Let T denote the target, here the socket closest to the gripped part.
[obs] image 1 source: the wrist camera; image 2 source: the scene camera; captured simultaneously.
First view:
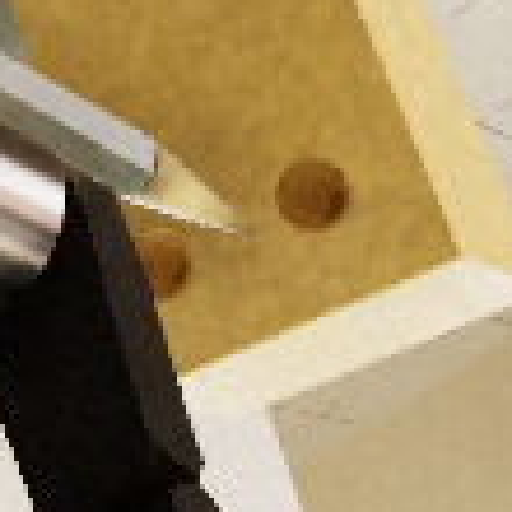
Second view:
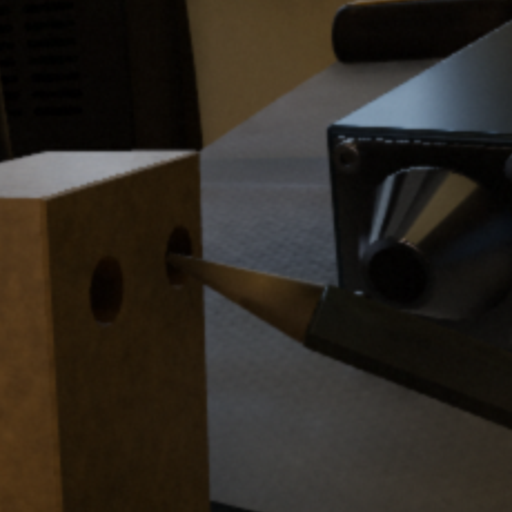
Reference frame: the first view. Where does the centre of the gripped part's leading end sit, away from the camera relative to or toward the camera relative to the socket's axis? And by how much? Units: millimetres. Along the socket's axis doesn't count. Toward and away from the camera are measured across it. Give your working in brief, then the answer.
The first view: leading end at [251, 234], socket at [311, 193]
The second view: leading end at [168, 257], socket at [107, 290]
Let g be the gap along the axis, d the offset away from the first view's camera, and s the offset downward in the first view
s ≈ 6.0 mm
In the first view it looks 4.1 mm out along the axis: 0.46 g + 0.89 d - 0.02 s = 4.1
In the second view it looks 6.3 mm out along the axis: 0.89 g + 0.4 d + 0.21 s = 6.3
Solving: g = 4.6 mm, d = 2.4 mm
Answer: Away, 2.4 mm
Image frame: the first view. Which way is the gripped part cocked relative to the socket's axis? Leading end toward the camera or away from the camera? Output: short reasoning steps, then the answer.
Leading end at [251, 234]
30 mm back along its center line: [28, 109]
If it were straight, that would be at [99, 181]
The difference has a component of 106.9 px away from the camera
At about 9.02 px/mm, that's 106.9 / 9.02 = 11.9 mm
Its back end leans asin(11.9 / 30) = 23° that way, so its leading end points toward the camera
Answer: Toward
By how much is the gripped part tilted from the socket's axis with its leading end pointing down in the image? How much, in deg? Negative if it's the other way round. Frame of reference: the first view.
8
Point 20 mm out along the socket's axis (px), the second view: [291, 305]
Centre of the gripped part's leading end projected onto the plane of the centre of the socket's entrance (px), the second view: [130, 255]
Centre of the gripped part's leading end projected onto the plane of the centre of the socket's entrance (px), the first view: [272, 241]
